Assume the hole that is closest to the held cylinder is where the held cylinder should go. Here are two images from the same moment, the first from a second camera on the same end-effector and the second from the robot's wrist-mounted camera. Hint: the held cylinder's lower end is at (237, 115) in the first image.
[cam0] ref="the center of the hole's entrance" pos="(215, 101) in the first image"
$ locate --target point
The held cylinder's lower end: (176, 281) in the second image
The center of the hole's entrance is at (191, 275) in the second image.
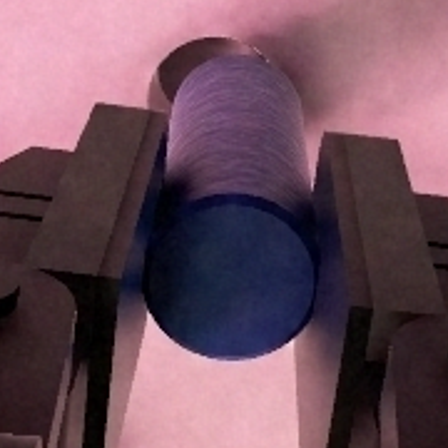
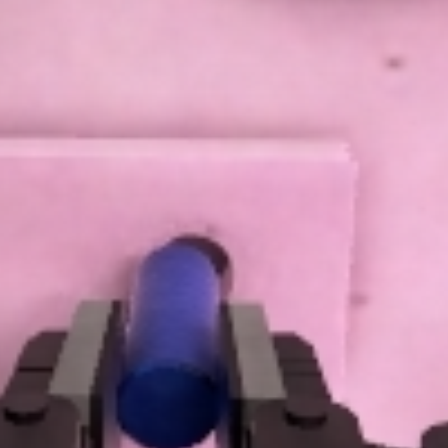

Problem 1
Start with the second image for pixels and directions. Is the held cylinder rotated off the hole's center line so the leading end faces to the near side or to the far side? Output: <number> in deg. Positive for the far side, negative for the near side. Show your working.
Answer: If it were straight, the held cylinder would be seen about 20° from end-on
It's seen about 22° from end-on
Its tail end leans 22 - 20 = 2° to the far side, so its leading end points to the near side
So: -2
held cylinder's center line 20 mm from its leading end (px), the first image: (235, 170)
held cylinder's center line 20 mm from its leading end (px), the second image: (173, 325)
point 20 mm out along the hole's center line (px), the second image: (190, 315)
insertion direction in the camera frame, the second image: [0.00, -0.37, 0.93]
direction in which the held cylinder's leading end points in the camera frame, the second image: [0.00, -0.41, 0.91]
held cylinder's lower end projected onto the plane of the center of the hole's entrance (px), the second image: (176, 274)
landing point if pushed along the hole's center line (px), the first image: (237, 105)
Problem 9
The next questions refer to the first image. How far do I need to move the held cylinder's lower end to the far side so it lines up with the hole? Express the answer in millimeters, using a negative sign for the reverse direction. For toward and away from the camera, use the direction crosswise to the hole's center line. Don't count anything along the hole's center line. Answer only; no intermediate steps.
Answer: -0.3
